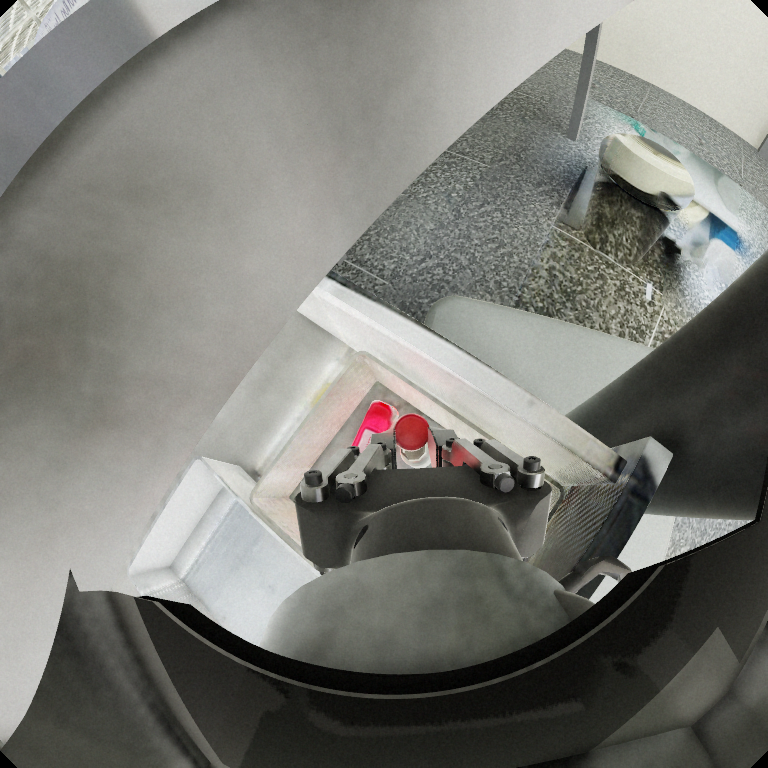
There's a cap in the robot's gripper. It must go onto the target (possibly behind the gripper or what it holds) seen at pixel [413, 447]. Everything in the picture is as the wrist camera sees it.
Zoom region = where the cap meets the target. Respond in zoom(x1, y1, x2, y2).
zoom(360, 390, 460, 490)
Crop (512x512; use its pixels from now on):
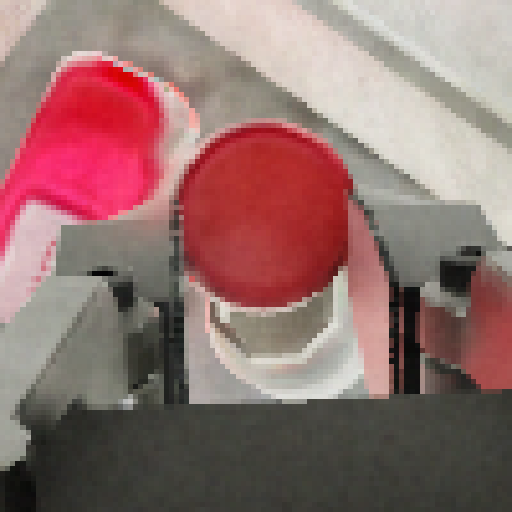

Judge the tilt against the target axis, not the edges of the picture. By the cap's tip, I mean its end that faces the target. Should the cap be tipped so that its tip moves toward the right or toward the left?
Its tip should move toward the right.

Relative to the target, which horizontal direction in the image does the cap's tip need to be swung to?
Right

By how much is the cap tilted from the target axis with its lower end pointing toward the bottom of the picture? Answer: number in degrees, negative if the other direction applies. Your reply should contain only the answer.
-3

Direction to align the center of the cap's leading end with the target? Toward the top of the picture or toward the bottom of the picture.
down

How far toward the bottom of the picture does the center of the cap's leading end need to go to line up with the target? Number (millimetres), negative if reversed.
7.4

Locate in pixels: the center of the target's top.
(271,294)

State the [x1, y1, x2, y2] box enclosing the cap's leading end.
[170, 133, 351, 314]

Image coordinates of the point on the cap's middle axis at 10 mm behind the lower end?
(263,216)

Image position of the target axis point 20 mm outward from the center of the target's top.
(255,277)

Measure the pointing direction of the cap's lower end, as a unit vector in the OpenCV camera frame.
[0.04, 0.22, 0.97]

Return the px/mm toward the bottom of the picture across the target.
7.5

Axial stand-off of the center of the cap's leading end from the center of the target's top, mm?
Unclear from nearly end-on: about 0 to 19 mm. A side view would settle it.

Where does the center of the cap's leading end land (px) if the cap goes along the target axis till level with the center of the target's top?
(272,238)

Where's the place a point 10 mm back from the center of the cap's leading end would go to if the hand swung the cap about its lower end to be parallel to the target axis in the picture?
(252,211)

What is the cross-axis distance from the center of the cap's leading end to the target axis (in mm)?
7.4
